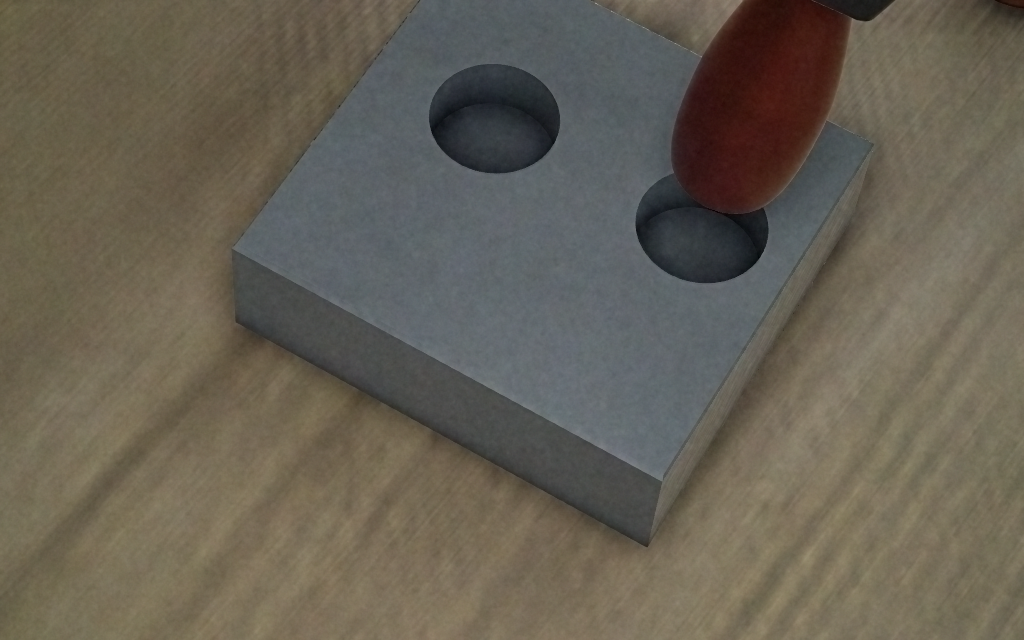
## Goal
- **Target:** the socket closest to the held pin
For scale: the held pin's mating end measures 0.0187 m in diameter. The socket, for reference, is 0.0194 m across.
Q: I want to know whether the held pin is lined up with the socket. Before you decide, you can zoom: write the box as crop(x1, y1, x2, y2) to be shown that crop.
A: crop(500, 20, 930, 450)
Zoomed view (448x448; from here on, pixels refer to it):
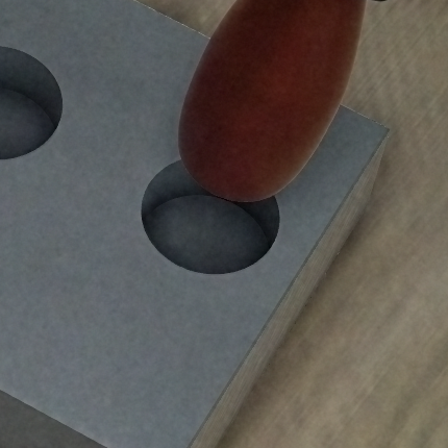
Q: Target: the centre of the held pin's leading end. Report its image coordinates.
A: [236, 150]
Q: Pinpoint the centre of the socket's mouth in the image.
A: [210, 214]
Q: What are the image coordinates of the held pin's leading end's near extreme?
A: [224, 202]
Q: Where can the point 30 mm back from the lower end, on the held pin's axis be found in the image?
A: [295, 30]
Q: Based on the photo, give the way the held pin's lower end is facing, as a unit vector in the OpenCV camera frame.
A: [-0.18, 0.46, 0.87]
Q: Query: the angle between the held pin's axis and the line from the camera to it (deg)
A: 34 degrees
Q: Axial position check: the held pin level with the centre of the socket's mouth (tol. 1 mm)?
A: No
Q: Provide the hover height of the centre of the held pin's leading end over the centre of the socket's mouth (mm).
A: 17 mm
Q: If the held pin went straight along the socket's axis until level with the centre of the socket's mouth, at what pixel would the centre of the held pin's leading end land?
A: [221, 218]
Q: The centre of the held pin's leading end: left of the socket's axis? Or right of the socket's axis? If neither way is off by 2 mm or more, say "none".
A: none
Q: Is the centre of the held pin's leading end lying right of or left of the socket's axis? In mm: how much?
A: Right, 2 mm
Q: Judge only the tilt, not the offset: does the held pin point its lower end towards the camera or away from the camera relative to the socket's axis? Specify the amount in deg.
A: Away, 1 degree
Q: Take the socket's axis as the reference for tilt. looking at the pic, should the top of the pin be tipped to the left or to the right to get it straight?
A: left
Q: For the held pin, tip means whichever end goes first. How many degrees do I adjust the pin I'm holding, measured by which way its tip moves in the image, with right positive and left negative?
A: 7°
